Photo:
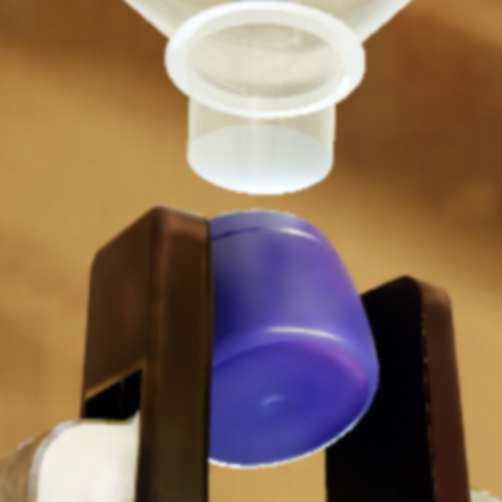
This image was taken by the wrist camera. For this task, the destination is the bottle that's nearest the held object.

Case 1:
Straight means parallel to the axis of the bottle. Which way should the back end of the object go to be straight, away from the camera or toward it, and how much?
Away from the camera, 22 degrees.
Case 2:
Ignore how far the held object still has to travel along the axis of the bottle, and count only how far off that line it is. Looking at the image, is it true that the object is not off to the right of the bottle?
Yes
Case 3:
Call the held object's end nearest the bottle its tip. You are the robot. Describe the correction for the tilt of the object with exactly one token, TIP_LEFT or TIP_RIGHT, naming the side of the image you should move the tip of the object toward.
TIP_RIGHT
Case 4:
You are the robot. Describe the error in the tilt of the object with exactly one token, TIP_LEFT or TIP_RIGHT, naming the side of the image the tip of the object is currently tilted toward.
TIP_LEFT
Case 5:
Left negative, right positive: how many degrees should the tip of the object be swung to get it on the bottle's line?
15°
